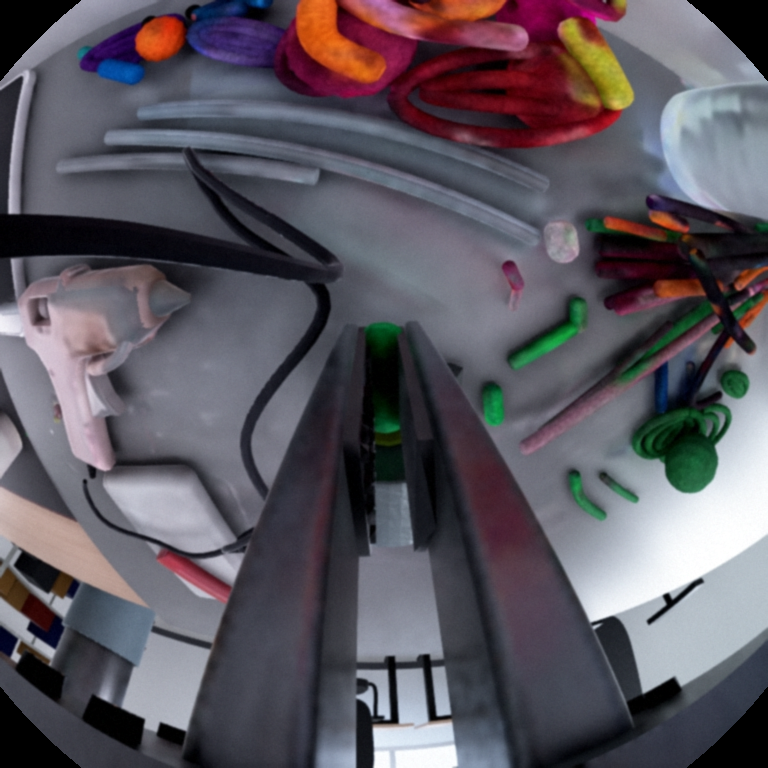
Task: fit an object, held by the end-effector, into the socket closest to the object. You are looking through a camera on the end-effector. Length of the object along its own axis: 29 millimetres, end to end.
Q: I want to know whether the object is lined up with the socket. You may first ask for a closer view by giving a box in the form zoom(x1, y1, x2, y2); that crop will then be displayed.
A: zoom(220, 240, 500, 520)
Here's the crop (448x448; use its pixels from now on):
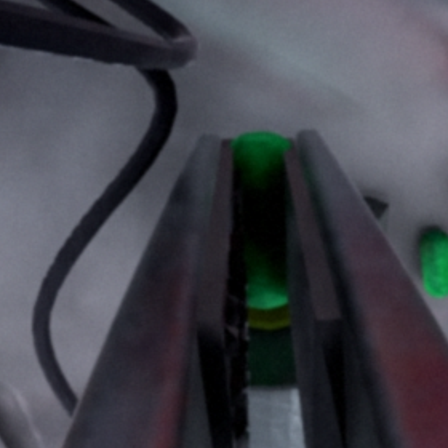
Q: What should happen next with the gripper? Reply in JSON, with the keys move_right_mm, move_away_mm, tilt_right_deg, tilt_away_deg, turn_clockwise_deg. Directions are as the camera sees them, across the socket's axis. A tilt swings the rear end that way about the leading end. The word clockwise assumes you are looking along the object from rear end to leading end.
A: {"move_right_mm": 0.3, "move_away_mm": 10.3, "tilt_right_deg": 2, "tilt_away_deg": -4, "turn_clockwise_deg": 0}
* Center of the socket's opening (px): [266, 296]
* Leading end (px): [265, 299]
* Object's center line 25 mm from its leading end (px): [259, 159]
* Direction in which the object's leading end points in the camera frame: [0.04, 0.91, 0.41]
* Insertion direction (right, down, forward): [0.01, 0.88, 0.48]
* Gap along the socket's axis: 0.0067 m
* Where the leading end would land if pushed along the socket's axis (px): [265, 329]
